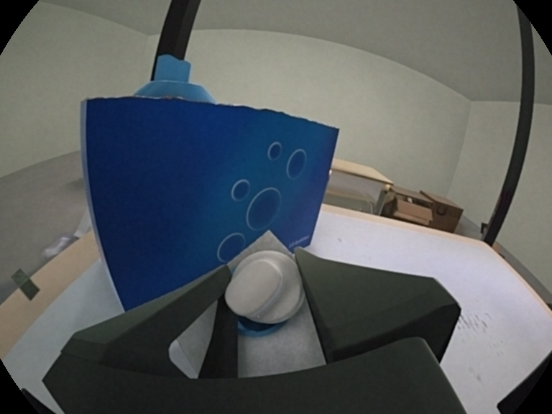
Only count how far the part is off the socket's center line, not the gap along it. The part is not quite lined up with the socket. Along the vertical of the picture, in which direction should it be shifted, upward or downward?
Downward

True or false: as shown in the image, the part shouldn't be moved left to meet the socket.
False

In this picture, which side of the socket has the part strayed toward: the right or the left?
It has strayed toward the right.

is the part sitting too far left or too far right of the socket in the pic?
too far right
